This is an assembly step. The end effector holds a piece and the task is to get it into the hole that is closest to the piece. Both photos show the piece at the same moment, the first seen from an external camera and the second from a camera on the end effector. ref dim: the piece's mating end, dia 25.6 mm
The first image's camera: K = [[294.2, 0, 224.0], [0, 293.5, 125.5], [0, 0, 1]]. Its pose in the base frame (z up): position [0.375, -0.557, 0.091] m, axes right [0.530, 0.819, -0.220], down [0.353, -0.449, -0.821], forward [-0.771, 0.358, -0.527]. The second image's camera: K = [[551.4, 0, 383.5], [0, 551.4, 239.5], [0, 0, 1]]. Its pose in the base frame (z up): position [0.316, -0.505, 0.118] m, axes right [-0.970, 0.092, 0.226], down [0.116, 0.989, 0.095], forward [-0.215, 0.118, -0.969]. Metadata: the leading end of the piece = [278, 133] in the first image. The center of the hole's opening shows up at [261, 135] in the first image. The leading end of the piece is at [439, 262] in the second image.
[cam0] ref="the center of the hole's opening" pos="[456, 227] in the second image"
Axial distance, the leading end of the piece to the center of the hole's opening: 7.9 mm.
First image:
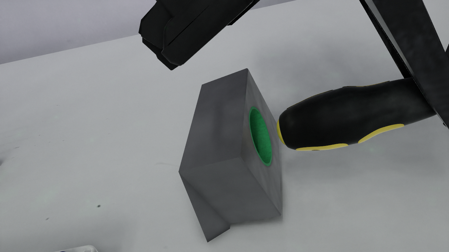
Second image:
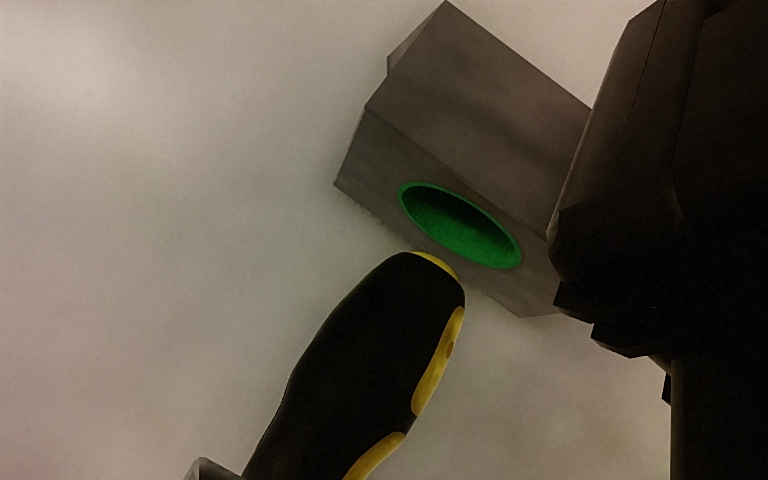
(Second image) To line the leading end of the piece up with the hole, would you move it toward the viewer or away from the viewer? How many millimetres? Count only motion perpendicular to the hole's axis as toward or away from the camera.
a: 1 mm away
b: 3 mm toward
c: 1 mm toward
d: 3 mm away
b
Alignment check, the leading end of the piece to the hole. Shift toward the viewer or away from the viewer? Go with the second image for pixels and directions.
Toward
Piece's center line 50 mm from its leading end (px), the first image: [391, 104]
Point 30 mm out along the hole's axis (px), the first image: [323, 119]
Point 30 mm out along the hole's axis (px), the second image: [380, 346]
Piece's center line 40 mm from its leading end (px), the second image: [331, 427]
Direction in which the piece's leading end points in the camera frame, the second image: [0.55, -0.79, 0.27]
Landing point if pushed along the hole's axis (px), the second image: [457, 233]
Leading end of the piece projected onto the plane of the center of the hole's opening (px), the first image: [263, 137]
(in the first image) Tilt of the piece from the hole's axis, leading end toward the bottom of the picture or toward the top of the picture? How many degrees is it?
Up, 0.6°
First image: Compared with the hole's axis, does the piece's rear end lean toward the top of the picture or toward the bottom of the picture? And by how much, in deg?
Down, 0.6°
